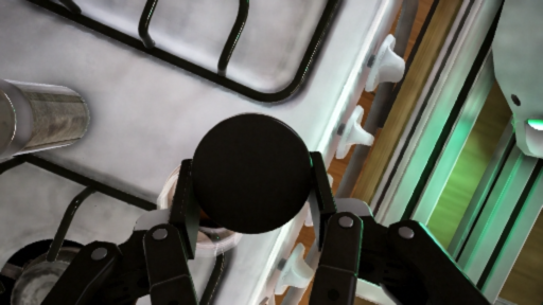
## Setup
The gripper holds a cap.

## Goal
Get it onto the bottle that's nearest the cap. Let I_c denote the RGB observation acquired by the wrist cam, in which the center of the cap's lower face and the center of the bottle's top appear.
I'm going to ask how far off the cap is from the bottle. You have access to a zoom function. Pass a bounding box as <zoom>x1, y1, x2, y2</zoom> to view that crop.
<zoom>130, 0, 410, 280</zoom>
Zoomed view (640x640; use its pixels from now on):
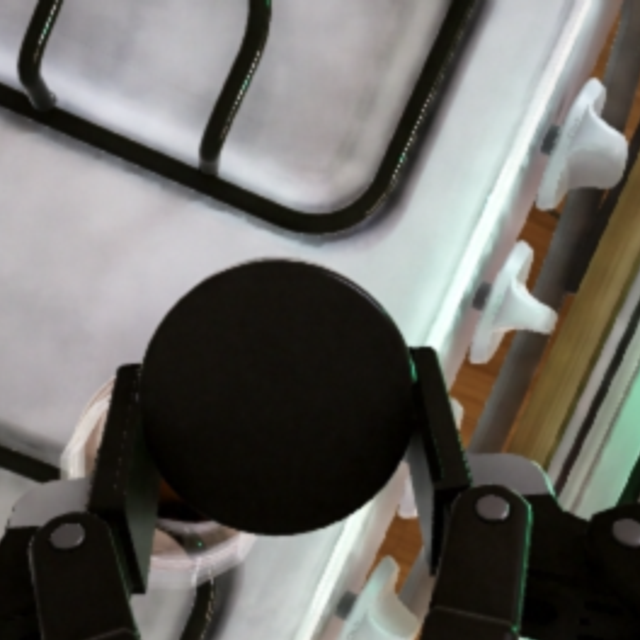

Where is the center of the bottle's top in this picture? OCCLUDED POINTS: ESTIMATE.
(166, 487)

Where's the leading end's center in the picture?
(277, 384)

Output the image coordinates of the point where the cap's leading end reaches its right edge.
(404, 383)

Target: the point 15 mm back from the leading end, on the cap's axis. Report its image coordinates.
(278, 398)

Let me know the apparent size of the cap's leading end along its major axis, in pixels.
256 px

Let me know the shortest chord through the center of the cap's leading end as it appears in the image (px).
250 px

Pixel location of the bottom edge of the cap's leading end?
(278, 508)

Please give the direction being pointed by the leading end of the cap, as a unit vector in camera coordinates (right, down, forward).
[-0.06, -0.13, 0.99]

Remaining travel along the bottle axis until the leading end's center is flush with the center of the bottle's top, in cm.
0.57 cm

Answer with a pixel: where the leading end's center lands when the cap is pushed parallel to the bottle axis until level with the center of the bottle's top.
(278, 380)

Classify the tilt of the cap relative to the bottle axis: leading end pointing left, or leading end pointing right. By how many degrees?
Left, 1°

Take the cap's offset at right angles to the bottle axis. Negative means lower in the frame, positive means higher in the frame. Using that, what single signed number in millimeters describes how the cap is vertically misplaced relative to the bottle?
+22.0 mm

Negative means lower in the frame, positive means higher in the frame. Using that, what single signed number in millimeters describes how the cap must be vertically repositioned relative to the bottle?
-22.0 mm
